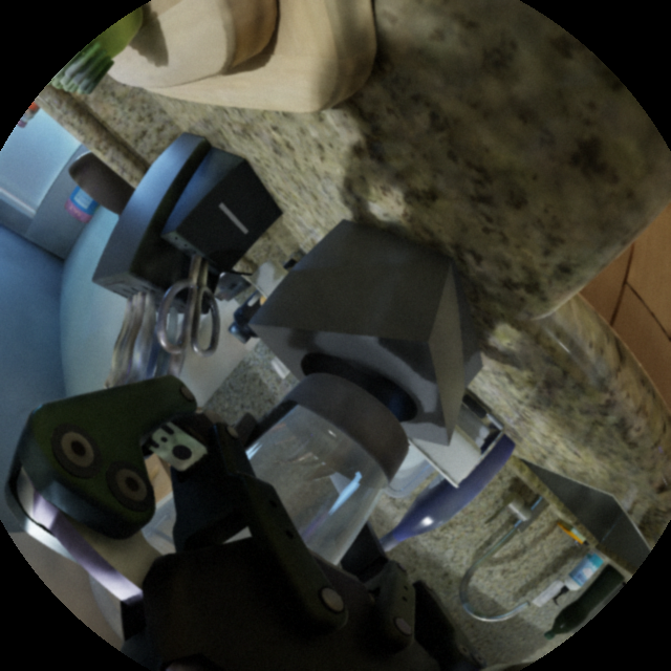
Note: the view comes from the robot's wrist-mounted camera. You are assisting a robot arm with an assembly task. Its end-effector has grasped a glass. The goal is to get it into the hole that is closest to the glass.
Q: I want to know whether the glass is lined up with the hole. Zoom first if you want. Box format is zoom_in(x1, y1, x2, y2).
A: zoom_in(190, 290, 470, 570)
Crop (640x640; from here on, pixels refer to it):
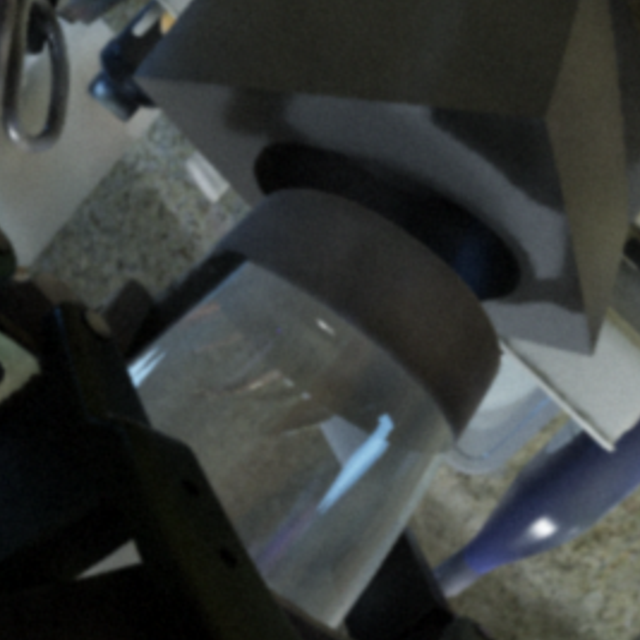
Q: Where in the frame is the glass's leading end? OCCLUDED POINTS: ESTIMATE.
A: (377, 290)
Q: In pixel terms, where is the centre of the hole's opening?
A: (381, 234)
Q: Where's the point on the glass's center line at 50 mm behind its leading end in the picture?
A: (250, 443)
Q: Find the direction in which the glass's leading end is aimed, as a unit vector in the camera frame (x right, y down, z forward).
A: [0.60, -0.58, 0.55]
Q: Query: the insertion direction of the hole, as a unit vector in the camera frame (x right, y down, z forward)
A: [0.44, -0.76, 0.48]
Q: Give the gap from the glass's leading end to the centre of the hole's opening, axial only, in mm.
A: 16.6 mm
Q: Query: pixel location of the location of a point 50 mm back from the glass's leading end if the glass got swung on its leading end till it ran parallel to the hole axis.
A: (288, 467)
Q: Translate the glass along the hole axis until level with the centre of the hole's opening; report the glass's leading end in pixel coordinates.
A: (403, 236)
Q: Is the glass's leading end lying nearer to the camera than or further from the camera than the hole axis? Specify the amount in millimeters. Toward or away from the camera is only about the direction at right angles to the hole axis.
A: nearer, 5.8 mm
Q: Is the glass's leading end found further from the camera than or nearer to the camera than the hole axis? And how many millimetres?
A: nearer, 5.8 mm
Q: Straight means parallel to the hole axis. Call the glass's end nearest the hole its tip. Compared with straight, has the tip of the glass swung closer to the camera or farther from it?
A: farther
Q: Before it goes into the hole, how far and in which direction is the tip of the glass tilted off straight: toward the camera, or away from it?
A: 9° away from the camera
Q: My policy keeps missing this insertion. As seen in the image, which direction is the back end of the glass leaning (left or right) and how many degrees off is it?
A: Left, 12 degrees
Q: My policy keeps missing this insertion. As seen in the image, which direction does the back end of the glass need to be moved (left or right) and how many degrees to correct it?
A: Right, 12 degrees
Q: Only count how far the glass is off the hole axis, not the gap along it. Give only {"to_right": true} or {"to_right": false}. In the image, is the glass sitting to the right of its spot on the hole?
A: {"to_right": true}
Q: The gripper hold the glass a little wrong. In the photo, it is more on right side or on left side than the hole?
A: Right side
